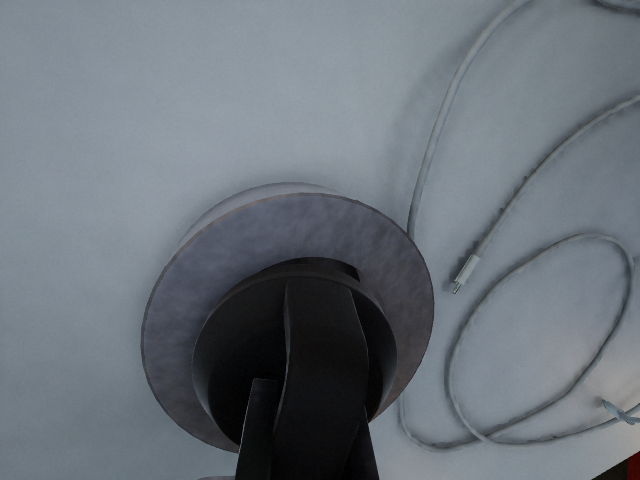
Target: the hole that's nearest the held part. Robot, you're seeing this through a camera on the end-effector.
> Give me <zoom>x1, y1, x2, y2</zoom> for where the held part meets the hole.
<zoom>130, 120, 490, 480</zoom>
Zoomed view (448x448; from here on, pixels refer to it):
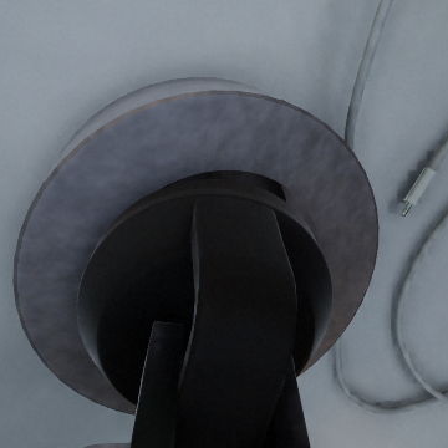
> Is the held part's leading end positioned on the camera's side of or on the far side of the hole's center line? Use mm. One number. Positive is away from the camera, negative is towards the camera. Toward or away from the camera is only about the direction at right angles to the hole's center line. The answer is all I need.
-2
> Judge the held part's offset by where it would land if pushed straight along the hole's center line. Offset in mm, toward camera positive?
2 mm
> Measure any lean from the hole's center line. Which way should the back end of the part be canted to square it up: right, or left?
It should be canted right.
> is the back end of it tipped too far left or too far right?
left
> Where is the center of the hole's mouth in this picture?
(216, 273)
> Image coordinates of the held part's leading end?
(207, 286)
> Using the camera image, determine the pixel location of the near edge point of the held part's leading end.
(173, 181)
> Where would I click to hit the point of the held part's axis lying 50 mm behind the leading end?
(213, 432)
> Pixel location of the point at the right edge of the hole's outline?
(317, 235)
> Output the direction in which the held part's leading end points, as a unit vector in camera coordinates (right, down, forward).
[-0.09, -0.29, 0.95]
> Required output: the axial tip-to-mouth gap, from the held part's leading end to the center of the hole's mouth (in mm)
7 mm
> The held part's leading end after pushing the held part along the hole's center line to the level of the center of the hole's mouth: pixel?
(204, 273)
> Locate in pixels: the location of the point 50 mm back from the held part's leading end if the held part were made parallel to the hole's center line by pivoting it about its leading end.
(251, 425)
